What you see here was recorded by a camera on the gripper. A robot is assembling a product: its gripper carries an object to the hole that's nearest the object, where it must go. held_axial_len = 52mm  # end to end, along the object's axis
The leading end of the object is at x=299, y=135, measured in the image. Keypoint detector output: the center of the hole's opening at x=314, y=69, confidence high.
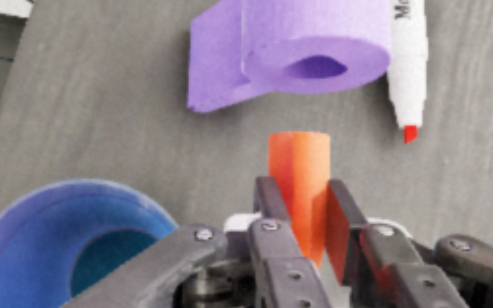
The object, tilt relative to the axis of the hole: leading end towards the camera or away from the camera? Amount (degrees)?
3° towards
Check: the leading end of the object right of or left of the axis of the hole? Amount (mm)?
6 mm left
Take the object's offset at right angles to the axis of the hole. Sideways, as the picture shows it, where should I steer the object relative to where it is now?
Further right
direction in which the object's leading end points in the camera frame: [0.04, -0.99, 0.14]
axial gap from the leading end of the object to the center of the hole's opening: 26 mm
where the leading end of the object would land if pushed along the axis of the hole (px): x=299, y=69
